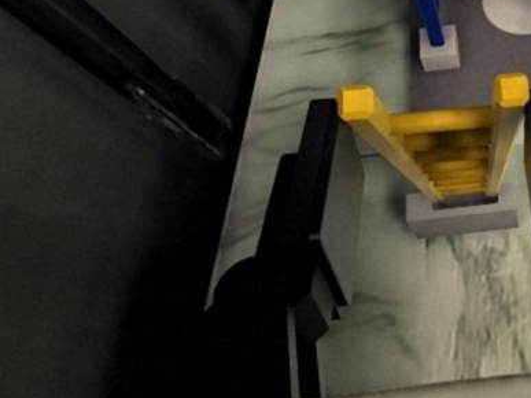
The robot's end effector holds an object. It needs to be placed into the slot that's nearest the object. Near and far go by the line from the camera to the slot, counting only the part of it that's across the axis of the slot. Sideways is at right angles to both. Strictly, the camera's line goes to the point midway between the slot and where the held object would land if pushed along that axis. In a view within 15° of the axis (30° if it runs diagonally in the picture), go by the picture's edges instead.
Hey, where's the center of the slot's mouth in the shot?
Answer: (465, 199)
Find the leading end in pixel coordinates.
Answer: (464, 193)
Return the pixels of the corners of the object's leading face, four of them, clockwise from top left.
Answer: (431, 190), (496, 184), (497, 196), (432, 202)
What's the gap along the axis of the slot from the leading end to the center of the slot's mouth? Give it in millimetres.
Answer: Hard to tell from this far: about 0 to 16 mm. A closer look would settle it.
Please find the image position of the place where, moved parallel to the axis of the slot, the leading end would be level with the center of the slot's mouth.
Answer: (465, 195)
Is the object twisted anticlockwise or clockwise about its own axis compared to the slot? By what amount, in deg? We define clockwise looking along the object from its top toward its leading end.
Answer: Anticlockwise, 0.1 deg
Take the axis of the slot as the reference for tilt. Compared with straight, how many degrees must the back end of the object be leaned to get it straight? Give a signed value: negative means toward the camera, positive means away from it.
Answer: +15.7°
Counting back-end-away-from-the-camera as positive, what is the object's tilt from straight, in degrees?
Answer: -15.7 degrees
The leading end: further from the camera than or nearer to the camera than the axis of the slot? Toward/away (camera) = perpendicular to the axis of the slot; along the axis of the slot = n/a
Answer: Further
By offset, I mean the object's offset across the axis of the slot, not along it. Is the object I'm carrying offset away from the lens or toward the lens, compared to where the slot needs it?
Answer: It's offset away from the lens.
